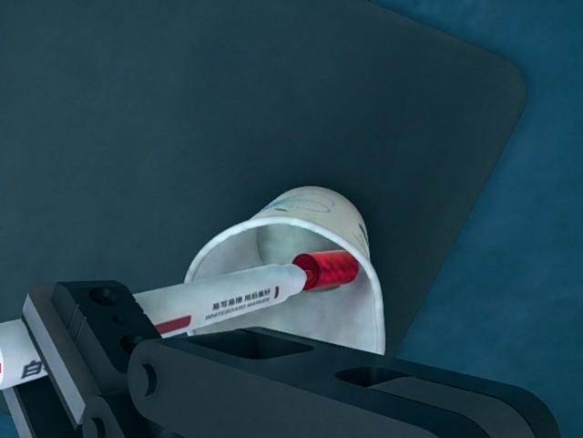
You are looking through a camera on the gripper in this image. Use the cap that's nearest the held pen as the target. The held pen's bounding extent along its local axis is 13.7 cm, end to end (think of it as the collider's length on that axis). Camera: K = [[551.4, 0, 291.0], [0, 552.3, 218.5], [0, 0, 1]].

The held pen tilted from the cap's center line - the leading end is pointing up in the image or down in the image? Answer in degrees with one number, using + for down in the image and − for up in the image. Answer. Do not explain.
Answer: -4
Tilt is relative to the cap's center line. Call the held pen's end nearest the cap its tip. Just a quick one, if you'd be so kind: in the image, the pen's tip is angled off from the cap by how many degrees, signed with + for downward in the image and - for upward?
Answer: -4°
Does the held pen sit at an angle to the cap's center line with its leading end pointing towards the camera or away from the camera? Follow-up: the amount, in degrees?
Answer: 4 deg away
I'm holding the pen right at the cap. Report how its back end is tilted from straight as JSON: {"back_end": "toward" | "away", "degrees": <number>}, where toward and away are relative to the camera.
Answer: {"back_end": "toward", "degrees": 4}
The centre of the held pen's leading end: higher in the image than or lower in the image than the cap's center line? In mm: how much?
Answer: 1.3 mm lower
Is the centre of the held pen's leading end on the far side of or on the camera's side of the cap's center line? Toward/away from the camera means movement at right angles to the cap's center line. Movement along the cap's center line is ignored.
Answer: Camera's side
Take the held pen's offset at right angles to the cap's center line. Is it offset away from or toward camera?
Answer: Toward
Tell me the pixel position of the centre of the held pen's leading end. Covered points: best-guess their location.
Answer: [309, 274]
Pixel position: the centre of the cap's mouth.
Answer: [304, 272]
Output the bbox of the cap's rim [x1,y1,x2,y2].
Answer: [291, 256, 317, 288]
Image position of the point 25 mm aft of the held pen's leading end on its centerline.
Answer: [274, 283]
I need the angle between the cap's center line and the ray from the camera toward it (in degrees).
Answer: 38
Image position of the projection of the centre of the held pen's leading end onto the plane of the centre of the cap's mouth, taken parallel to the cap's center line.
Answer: [315, 273]
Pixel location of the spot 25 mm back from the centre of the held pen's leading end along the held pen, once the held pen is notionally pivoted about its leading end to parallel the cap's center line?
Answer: [269, 279]
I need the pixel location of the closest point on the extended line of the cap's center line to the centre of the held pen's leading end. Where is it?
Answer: [298, 272]
